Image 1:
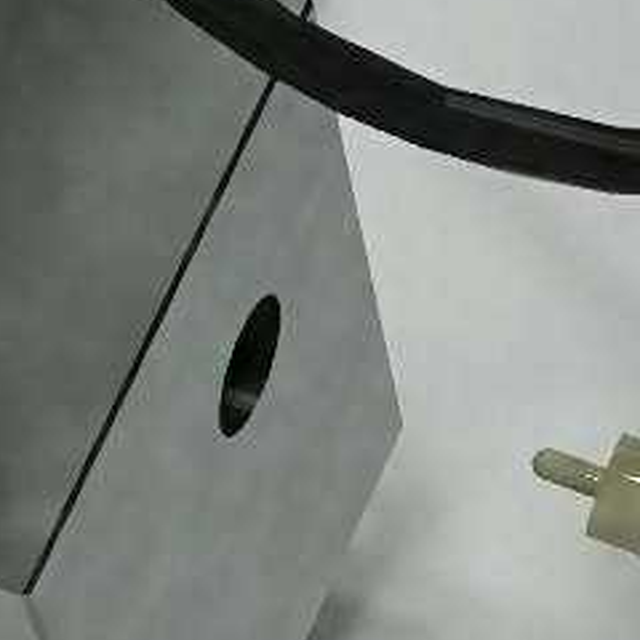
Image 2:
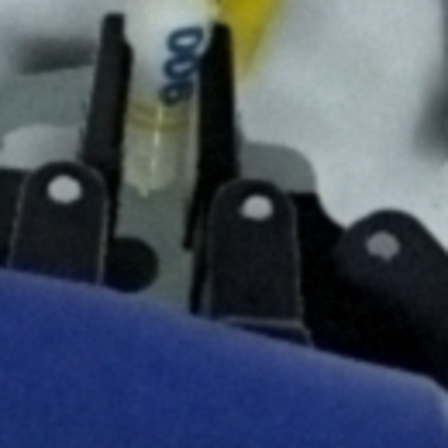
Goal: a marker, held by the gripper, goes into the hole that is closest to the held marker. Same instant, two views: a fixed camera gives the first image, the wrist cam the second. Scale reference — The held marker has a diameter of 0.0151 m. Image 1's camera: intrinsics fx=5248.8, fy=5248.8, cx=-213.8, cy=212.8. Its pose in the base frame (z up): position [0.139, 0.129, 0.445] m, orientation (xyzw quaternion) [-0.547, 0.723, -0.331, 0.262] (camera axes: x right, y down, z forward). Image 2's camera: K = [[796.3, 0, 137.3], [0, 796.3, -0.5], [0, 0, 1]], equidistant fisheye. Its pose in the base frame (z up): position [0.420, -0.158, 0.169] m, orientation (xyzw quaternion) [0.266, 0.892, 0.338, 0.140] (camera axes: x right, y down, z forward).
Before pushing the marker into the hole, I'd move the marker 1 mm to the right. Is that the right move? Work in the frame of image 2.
No. Tilt the marker's tail end 5.1° to the right and 6.3° toward the viewer, pivoting on its leading end. Then make that move, and slide it straight in.
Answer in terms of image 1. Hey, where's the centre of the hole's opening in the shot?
x=250, y=365
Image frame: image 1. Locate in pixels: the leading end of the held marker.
x=533, y=458
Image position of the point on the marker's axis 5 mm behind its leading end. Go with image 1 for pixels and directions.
x=578, y=475
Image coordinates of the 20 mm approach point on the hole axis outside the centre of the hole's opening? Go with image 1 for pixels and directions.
x=426, y=423
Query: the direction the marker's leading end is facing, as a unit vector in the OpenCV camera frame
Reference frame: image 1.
[-0.91, -0.34, 0.24]
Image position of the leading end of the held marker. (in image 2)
x=145, y=192
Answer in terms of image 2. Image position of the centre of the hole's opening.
x=127, y=264
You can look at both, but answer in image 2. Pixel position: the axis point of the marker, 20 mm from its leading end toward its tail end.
x=154, y=126
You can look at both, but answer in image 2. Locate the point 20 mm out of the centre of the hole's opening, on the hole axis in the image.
x=139, y=223
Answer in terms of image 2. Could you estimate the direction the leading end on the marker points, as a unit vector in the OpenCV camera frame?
[-0.08, 0.81, 0.59]
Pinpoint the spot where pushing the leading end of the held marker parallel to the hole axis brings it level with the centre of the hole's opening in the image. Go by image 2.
x=124, y=261
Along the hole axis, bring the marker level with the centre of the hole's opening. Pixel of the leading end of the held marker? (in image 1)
x=252, y=366
